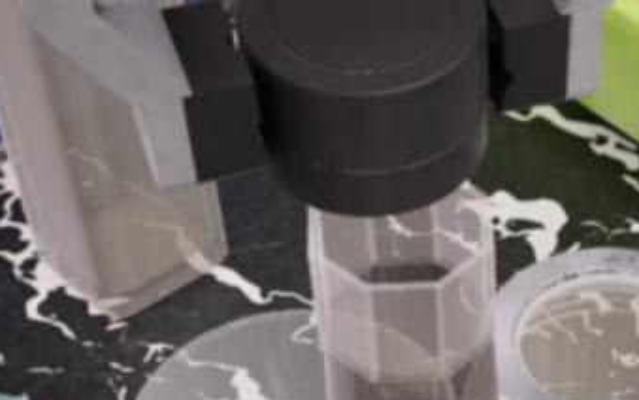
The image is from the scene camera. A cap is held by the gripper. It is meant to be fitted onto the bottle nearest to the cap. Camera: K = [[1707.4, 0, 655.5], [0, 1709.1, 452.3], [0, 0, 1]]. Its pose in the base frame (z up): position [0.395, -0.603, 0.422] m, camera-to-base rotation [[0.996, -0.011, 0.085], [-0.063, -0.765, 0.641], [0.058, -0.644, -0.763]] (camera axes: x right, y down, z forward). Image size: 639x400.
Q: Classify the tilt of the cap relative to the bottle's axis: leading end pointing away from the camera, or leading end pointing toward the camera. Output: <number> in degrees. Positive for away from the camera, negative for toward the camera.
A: 4
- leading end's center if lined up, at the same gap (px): (395, 150)
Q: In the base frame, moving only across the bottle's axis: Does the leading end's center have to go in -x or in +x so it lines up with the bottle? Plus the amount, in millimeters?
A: 3.5 mm +x
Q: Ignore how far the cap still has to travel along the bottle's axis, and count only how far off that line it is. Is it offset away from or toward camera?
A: Away
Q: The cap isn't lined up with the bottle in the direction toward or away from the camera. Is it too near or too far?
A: Too far
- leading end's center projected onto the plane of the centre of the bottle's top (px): (377, 210)
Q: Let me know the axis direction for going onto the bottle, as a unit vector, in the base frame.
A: [0.00, 0.00, -1.00]
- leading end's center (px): (371, 135)
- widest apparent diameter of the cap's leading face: 232 px
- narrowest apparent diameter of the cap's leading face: 161 px
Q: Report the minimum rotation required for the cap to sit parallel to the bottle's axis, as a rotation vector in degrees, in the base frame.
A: [-4, -1, 0]
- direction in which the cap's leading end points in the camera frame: [-0.07, 0.59, 0.81]
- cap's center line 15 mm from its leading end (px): (364, 55)
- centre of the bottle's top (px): (400, 225)
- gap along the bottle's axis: 14.4 mm
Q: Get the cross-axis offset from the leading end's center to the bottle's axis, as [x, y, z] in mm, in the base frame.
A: [3.5, -3.3, 0.0]
